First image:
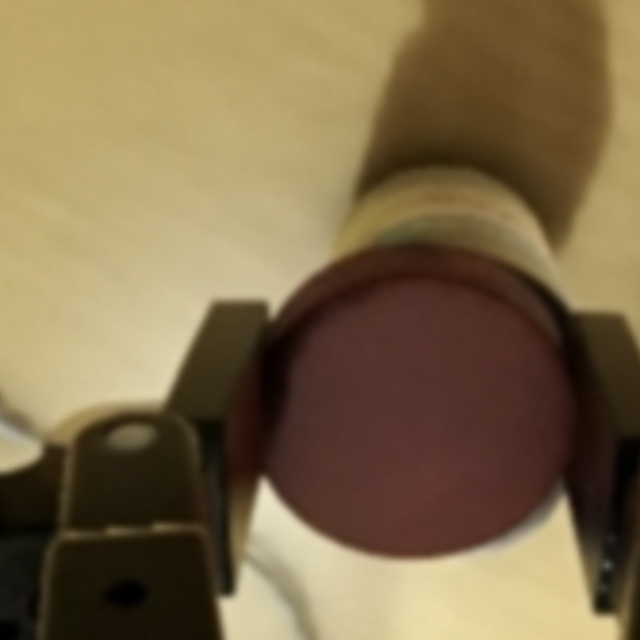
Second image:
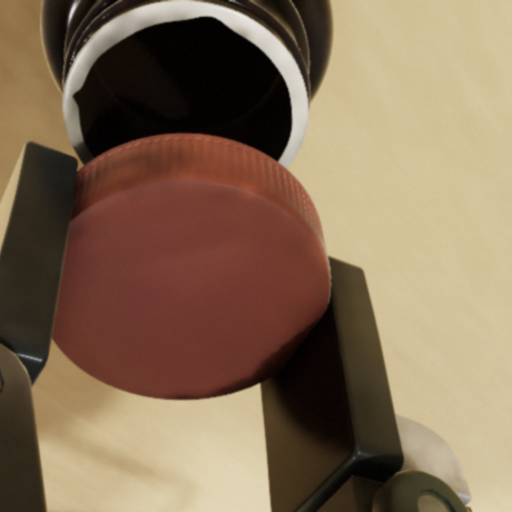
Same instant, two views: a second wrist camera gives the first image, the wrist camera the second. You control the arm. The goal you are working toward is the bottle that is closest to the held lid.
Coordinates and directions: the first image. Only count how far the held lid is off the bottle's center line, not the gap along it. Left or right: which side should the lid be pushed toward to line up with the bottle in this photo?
right

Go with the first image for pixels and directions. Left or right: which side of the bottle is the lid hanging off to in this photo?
left

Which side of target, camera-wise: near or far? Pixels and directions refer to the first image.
Near.

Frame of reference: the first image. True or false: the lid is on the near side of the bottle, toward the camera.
True

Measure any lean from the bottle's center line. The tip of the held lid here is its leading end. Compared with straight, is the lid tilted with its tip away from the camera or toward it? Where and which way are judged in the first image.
It's tilted with its tip toward the camera.
